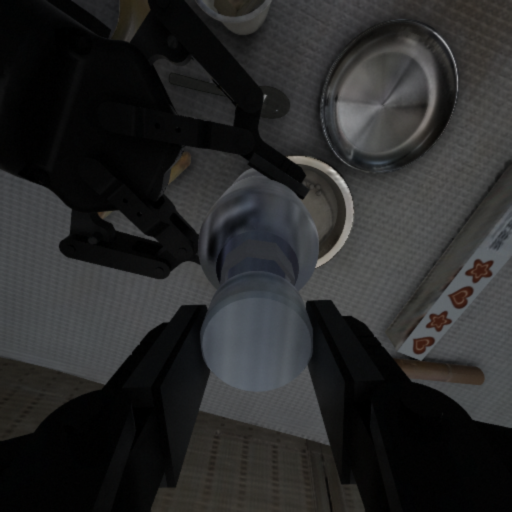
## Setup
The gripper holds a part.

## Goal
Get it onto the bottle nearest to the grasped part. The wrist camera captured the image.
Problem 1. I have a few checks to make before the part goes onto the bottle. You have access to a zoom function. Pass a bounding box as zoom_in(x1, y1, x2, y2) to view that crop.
zoom_in(160, 190, 350, 380)
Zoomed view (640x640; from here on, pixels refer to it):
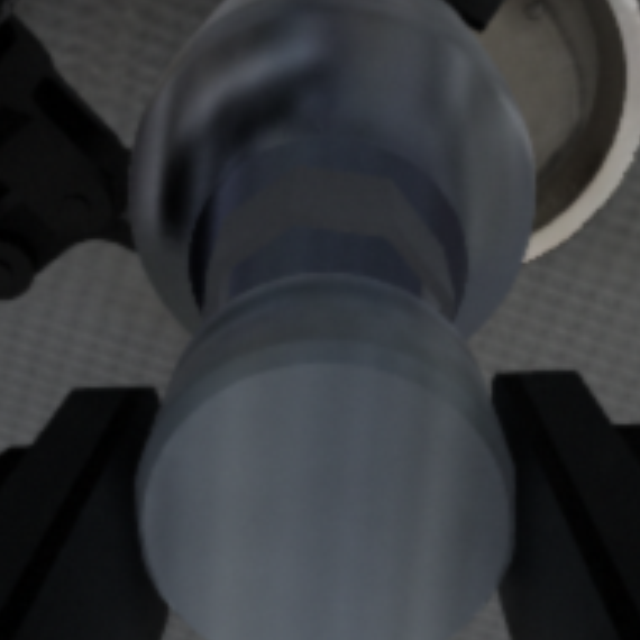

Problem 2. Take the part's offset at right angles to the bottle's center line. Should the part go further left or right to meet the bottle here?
left

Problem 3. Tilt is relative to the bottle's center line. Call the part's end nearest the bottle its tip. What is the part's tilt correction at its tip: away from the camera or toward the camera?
The tip needs 6° toward the camera.

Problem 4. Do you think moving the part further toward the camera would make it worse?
No

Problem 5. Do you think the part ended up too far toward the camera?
No
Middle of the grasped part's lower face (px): [327, 424]
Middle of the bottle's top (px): [324, 330]
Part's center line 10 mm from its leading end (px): [326, 483]
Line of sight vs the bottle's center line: 29°
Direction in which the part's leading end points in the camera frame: [0.01, -0.29, 0.96]
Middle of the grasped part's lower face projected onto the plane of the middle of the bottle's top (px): [328, 397]
